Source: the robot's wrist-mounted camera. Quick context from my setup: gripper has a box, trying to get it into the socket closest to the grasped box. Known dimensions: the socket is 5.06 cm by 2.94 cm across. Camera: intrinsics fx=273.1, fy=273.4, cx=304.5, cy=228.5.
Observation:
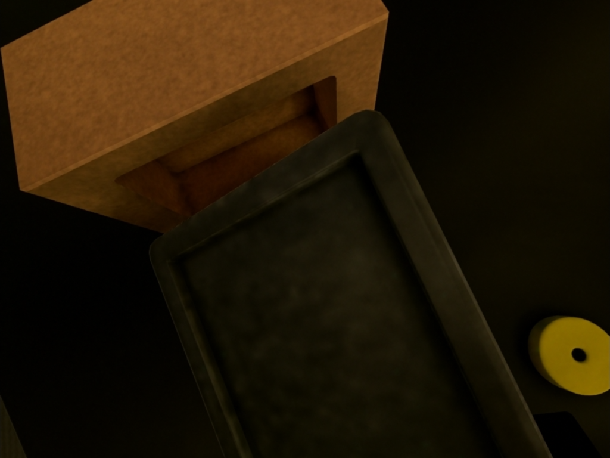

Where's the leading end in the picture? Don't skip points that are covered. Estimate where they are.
(275, 194)
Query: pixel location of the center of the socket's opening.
(245, 162)
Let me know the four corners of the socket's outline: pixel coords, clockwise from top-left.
(107, 181), (335, 73), (339, 148), (188, 217)
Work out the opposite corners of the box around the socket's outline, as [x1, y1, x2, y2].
[107, 73, 339, 217]
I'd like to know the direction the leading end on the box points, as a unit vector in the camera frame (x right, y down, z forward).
[-0.39, -0.91, 0.13]
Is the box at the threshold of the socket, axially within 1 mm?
No
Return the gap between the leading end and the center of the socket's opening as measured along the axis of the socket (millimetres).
15 mm
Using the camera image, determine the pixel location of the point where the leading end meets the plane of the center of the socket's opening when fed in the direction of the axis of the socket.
(251, 136)
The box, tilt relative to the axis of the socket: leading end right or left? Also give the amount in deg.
0°
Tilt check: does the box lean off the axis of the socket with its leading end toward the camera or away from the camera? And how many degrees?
Toward, 7°
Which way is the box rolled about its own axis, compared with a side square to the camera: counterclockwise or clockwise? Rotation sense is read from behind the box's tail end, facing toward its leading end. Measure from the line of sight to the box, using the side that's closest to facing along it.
Counterclockwise
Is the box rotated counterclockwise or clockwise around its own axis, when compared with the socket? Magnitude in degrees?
Counterclockwise, 20°
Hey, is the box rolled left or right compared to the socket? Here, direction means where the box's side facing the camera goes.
Left
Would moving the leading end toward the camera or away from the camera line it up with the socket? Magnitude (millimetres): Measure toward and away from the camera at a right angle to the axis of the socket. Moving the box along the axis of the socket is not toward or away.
Away, 9 mm
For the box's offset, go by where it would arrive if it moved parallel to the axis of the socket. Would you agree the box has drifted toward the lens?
Yes
